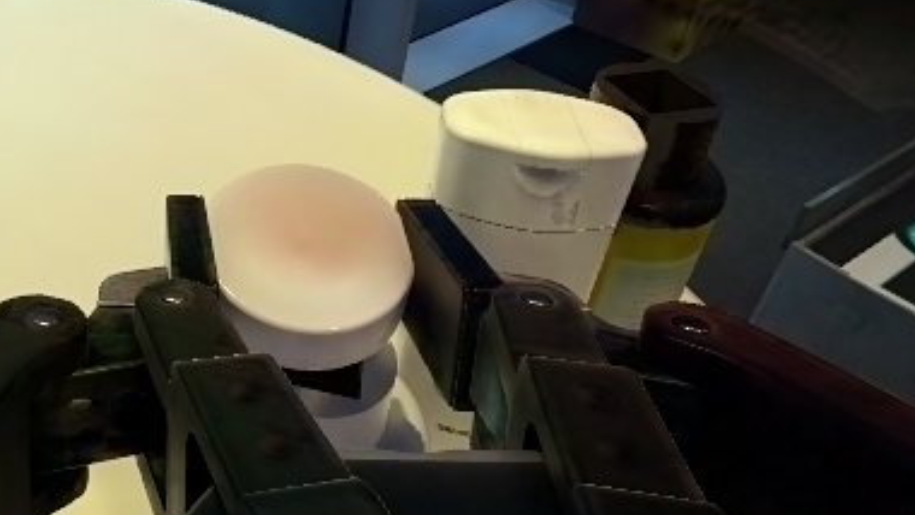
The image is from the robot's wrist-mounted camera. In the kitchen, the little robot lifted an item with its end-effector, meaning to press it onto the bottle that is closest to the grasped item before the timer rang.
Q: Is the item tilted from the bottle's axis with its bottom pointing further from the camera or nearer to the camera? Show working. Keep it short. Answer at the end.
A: If it were straight, the item would be seen about 47° from end-on
It's seen about 37° from end-on
Its top leans 47 - 37 = 10° nearer to the camera, so its bottom points further from the camera
=> Further

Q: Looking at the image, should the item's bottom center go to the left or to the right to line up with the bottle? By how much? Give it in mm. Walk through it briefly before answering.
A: Bottom at [298, 279], bottle at [313, 349]
Gap along the axis ≈ 24.4 mm
Pushed straight on, it lands at [287, 365]
Its miss has a component of 22.9 px to the left
Scale that way ≈ 4.88 px/mm
Offset = 22.9 / 4.88 = 4.7 mm
=> Right, 4.7 mm

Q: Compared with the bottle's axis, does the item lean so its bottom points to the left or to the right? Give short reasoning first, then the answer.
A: Bottom at [298, 279]
10 mm back along its center line: [304, 246]
If it were straight, that would be at [303, 239]
The difference has a component of 2.1 px to the right
At about 5.48 px/mm, that's 2.1 / 5.48 = 0.4 mm
Its top leans asin(0.4 / 10) = 2° that way, so its bottom points to the left
=> Left

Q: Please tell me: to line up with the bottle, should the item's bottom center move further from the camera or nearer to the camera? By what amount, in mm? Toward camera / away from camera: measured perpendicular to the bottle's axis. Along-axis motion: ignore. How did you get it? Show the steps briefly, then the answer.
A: Bottom at [298, 279], bottle at [313, 349]
Gap along the axis ≈ 24.4 mm
Pushed straight on, it lands at [287, 365]
Its miss has a component of 20.4 px nearer to the camera
Scale that way ≈ 3.61 px/mm
Offset = 20.4 / 3.61 = 5.7 mm
=> Further, 5.7 mm
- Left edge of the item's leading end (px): [197, 259]
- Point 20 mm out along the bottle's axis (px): [322, 280]
